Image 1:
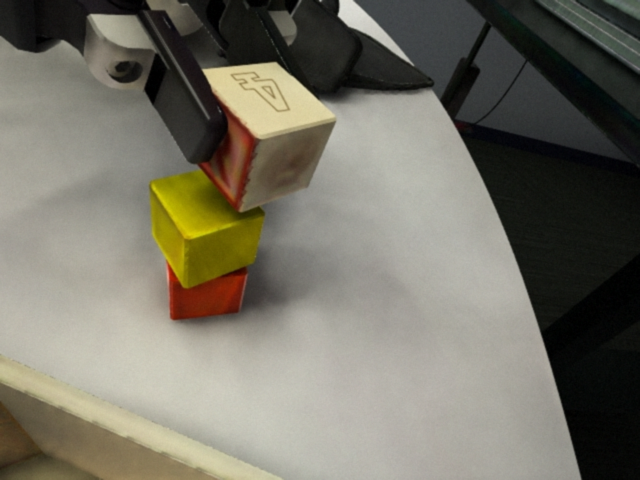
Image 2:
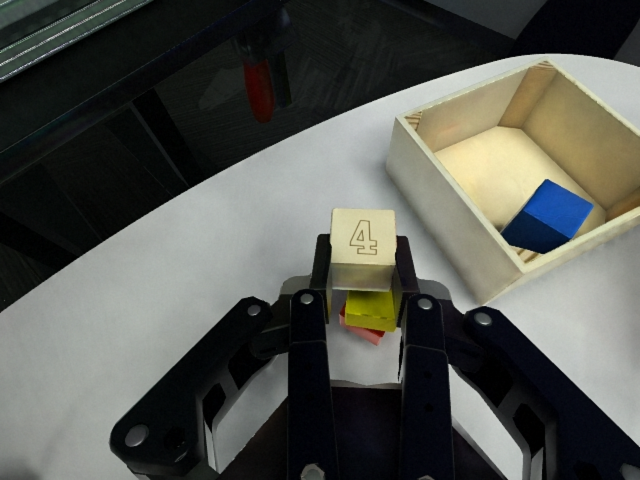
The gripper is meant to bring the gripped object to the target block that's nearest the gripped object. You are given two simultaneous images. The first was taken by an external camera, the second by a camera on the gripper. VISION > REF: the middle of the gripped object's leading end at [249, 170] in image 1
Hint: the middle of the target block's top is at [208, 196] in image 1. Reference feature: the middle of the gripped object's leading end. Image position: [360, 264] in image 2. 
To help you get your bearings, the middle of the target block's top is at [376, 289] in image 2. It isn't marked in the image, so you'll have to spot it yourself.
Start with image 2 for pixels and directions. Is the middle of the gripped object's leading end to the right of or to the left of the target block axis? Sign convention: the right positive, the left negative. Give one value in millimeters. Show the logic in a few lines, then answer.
Lower end at [360, 264], target block at [376, 289]
Gap along the axis ≈ 14.2 mm
Pushed straight on, it lands at [359, 274]
Its miss has a component of 19.6 px to the left
Scale that way ≈ 1.85 px/mm
Offset = 19.6 / 1.85 = 10.6 mm
So: -10.6
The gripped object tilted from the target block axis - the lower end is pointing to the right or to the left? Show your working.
Lower end at [360, 264]
20 mm back along its center line: [362, 244]
If it were straight, that would be at [362, 248]
The difference has a component of 1.3 px to the left
At about 2.16 px/mm, that's 1.3 / 2.16 = 0.6 mm
Its tail end leans asin(0.6 / 20) = 2° that way, so its lower end points to the right
So: Right
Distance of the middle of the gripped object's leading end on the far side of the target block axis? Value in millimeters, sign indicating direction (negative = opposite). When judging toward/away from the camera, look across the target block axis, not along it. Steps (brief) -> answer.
Image 2: lower end at [360, 264], target block at [376, 289]
Image 1: lower end at [249, 170], target block at [208, 196]
Let g be the gap along the axis, d the offset away from image 2's camera, and s the offset to the right in image 2
s ≈ -10.6 mm
In image 2 it looks 9.9 mm out along the axis: 0.34 g + 0.94 d + 0.08 s = 9.9
In image 1 it looks 9.9 mm out along the axis: 0.75 g - 0.6 d - 0.28 s = 9.9
Solving: g = 14.3 mm, d = 6.3 mm
So: 6.3
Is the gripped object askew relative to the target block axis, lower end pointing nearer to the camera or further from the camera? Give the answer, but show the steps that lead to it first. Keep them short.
If it were straight, the gripped object would be seen about 23° from end-on
It's seen about 29° from end-on
Its tail end leans 29 - 23 = 6° further from the camera, so its lower end points nearer to the camera
So: Nearer
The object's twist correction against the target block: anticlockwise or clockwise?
The twist correction is clockwise.
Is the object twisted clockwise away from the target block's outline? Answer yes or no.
No
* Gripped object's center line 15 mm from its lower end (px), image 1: [259, 133]
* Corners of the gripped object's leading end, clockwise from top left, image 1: [184, 151], [257, 133], [309, 187], [238, 215]
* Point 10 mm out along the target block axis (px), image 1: [210, 174]
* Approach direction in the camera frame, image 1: [-0.25, 0.67, 0.70]
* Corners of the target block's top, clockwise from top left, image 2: [352, 260], [406, 267], [402, 322], [344, 312]
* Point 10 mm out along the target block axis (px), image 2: [378, 283]
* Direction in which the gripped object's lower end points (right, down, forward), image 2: [0.06, 0.54, 0.84]
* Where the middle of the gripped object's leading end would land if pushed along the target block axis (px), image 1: [244, 202]
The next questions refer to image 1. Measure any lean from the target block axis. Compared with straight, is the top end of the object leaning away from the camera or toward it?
Toward
